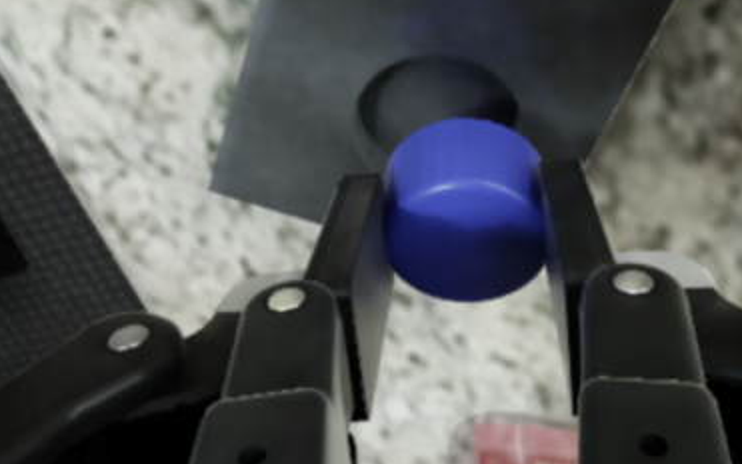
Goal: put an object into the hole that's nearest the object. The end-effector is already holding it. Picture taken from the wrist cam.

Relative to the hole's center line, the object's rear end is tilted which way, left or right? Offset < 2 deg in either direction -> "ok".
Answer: ok

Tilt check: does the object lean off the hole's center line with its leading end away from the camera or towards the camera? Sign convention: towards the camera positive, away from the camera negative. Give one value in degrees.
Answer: 5

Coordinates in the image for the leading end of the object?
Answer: (465, 182)

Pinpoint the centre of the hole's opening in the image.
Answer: (436, 129)

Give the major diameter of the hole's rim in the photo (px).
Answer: 170

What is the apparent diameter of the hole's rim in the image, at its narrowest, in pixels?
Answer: 143

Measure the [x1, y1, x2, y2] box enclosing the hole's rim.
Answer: [352, 54, 521, 197]

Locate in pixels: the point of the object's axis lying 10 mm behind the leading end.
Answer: (465, 220)

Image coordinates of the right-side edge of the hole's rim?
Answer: (522, 131)

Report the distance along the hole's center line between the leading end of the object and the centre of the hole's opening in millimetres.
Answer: 15.2 mm

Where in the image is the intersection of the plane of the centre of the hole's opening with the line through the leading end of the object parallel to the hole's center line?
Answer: (464, 137)

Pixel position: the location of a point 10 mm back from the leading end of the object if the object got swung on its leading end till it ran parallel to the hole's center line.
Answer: (465, 216)
